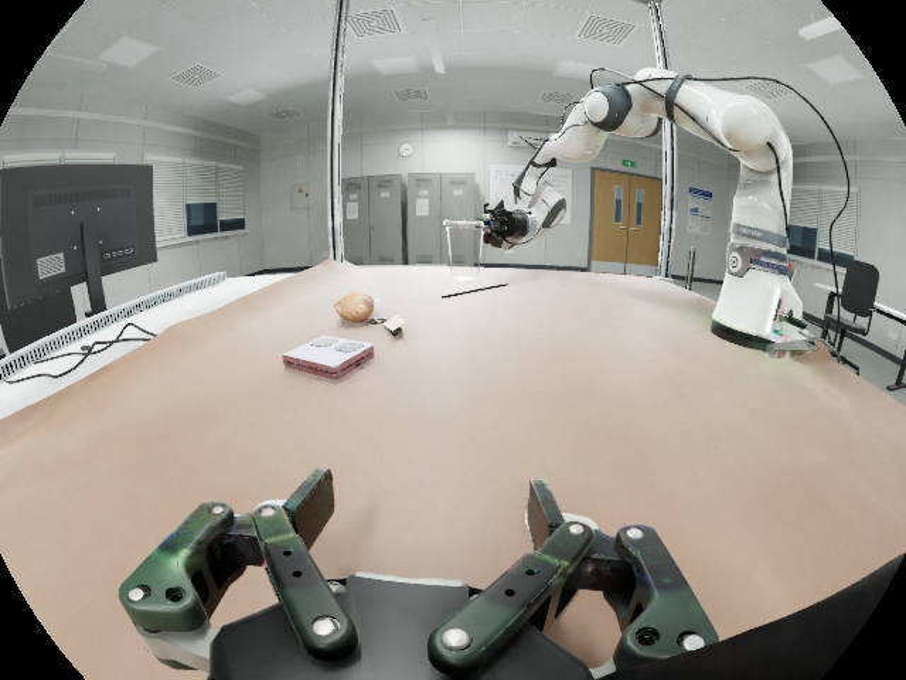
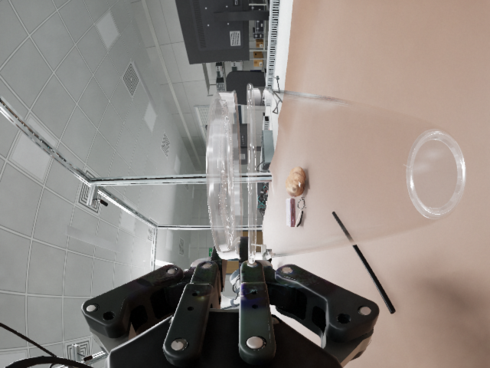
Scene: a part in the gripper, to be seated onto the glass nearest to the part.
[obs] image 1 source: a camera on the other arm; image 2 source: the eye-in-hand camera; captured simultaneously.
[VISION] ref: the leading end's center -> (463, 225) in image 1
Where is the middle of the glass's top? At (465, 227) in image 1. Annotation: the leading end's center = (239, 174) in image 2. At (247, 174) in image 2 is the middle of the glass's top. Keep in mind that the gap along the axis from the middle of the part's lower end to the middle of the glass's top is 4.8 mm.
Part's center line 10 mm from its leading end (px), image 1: (463, 221)
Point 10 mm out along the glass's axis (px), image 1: (465, 223)
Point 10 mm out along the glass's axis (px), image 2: (229, 174)
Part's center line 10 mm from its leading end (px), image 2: (223, 175)
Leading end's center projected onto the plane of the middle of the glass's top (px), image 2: (247, 174)
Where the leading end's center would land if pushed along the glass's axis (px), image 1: (463, 227)
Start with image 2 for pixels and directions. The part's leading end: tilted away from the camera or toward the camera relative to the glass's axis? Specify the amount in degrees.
0°
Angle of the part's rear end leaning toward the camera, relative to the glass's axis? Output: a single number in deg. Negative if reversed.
0
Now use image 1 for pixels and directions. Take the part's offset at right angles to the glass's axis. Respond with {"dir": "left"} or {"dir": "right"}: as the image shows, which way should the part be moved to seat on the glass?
{"dir": "right"}
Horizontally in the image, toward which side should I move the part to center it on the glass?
The right.
